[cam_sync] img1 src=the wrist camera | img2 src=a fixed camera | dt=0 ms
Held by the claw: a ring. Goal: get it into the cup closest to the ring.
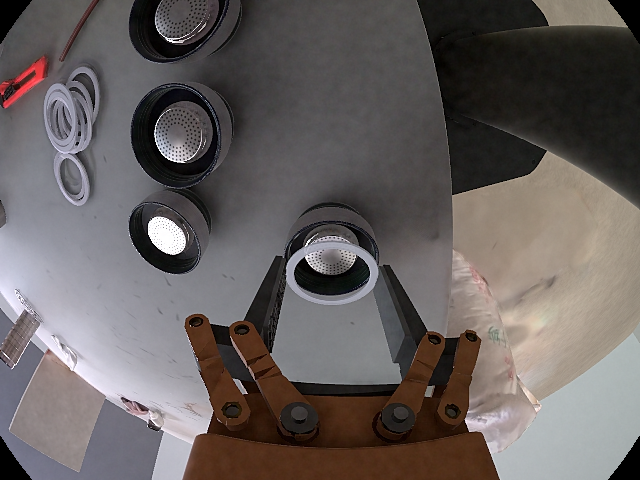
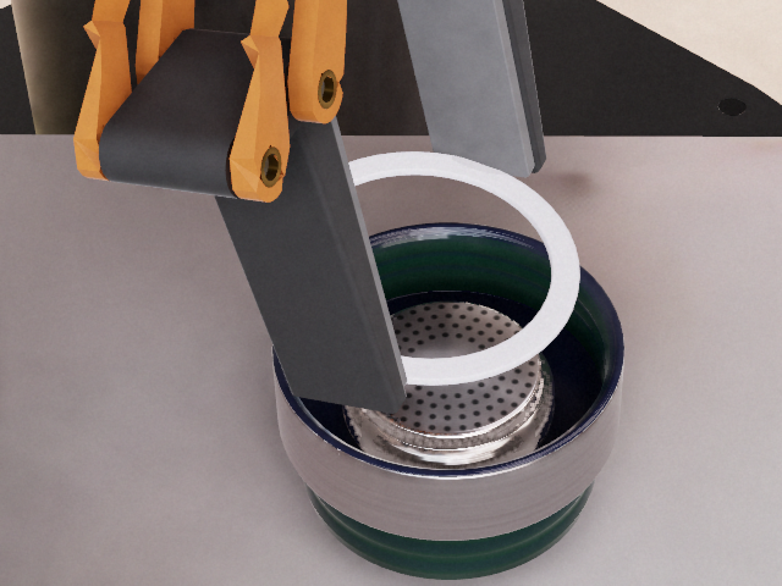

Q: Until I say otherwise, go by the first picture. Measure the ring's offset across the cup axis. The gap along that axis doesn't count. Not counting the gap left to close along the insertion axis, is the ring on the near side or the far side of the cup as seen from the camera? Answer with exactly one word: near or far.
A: near

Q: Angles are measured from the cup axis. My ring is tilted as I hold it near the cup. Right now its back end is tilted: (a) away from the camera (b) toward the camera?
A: a

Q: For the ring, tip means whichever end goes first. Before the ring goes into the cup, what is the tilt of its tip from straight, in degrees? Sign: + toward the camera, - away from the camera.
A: +5°
